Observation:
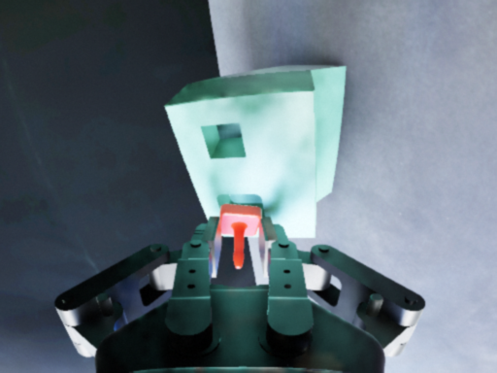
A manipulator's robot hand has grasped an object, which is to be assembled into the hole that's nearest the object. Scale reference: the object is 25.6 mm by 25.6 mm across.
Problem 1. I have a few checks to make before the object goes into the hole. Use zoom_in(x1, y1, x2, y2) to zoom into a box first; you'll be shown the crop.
zoom_in(180, 170, 320, 310)
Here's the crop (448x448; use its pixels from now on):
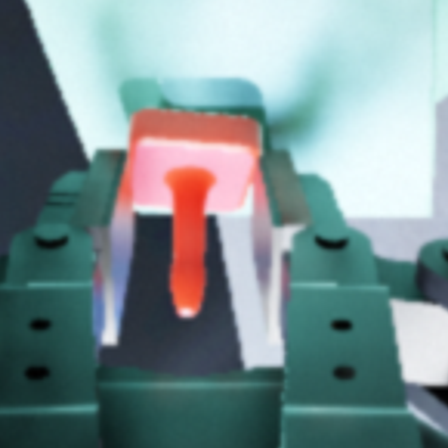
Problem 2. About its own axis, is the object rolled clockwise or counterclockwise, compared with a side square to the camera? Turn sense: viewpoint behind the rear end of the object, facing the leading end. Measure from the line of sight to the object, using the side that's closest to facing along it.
Clockwise
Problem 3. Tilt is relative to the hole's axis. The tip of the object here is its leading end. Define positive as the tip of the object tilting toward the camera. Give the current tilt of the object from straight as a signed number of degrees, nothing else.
5
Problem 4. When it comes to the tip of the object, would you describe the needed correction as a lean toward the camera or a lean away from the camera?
Away
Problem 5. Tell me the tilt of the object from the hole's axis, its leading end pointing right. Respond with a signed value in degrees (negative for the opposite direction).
-11
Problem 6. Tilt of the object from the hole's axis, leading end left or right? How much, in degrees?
Left, 11 degrees
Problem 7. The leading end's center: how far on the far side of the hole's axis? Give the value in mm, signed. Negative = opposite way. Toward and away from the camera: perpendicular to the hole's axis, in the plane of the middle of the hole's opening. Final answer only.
0.3
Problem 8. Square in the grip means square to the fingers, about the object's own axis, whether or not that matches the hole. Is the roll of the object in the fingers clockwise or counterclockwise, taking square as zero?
Clockwise
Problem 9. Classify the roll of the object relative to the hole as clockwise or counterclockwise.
Clockwise
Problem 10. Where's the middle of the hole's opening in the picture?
(197, 130)
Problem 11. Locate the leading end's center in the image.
(190, 146)
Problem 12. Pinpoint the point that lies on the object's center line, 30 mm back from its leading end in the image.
(188, 282)
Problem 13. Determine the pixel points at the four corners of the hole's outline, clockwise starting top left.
(112, 78), (259, 77), (277, 178), (146, 175)
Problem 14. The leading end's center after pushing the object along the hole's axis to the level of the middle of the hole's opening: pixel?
(194, 130)
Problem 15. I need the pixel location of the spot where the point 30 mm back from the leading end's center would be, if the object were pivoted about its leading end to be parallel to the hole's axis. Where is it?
(159, 270)
